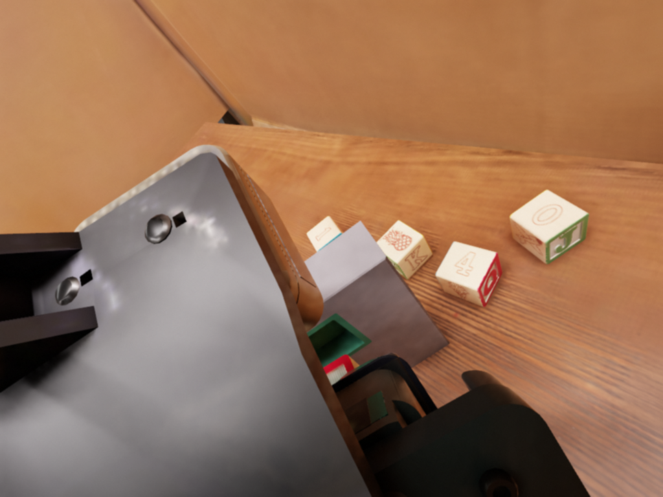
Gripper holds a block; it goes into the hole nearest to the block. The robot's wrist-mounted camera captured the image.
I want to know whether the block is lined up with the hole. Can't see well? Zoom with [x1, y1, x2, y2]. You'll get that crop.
[230, 290, 380, 440]
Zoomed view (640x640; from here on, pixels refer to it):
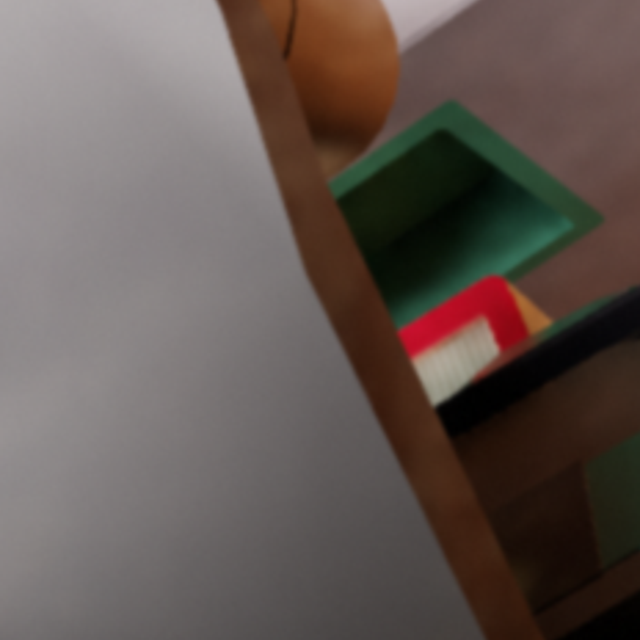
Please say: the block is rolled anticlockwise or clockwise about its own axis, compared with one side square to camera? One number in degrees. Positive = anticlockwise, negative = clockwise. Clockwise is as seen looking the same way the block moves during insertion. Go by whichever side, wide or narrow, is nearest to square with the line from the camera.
17
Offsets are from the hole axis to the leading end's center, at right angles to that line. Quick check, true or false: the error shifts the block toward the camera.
False
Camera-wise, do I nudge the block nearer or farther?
nearer
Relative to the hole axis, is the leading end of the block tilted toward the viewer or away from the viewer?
Away
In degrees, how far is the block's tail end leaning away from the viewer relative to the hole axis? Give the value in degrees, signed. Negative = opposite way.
-3
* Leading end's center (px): [446, 380]
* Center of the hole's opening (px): [398, 258]
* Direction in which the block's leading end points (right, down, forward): [-0.32, -0.59, 0.74]
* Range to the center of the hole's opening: 17.3 cm
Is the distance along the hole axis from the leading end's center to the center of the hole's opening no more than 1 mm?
No
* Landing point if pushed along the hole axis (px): [403, 268]
